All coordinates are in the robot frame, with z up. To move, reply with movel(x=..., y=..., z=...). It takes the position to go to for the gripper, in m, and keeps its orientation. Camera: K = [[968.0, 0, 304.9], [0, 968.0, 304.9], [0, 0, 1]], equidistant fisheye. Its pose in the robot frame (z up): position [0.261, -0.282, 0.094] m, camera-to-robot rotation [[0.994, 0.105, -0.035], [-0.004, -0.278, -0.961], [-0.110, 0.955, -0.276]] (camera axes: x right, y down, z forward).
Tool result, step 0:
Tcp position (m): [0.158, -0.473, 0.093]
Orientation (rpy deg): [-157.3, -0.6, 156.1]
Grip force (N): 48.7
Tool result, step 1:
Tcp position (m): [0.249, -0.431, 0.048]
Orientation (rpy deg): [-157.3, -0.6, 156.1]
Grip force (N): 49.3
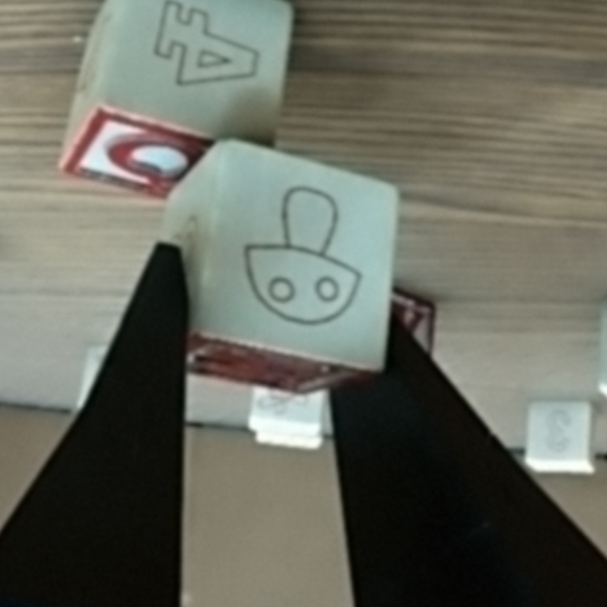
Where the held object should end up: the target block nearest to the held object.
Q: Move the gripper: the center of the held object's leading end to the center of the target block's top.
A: movel(x=0.228, y=-0.433, z=0.045)

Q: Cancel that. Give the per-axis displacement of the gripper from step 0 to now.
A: [0.091, 0.042, -0.045]

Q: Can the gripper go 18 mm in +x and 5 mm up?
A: movel(x=0.267, y=-0.431, z=0.053)
